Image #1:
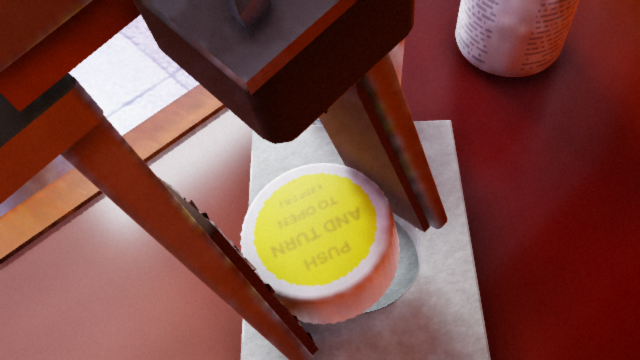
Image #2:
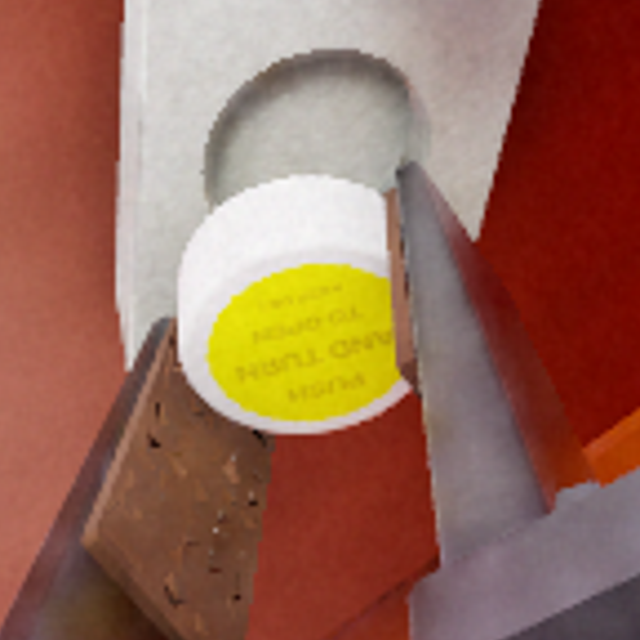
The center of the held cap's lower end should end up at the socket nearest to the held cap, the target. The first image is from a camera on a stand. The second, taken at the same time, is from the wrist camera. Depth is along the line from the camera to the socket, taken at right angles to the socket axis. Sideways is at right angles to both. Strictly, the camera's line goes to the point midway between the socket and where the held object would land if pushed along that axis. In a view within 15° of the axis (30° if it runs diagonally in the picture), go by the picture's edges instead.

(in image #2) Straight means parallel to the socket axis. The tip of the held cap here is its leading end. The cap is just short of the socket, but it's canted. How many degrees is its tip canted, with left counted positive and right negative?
-10°
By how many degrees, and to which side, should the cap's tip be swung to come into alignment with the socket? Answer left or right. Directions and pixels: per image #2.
10 degrees, left
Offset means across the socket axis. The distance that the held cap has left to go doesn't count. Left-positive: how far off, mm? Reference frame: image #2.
11.2 mm
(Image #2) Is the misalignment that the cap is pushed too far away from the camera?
Yes
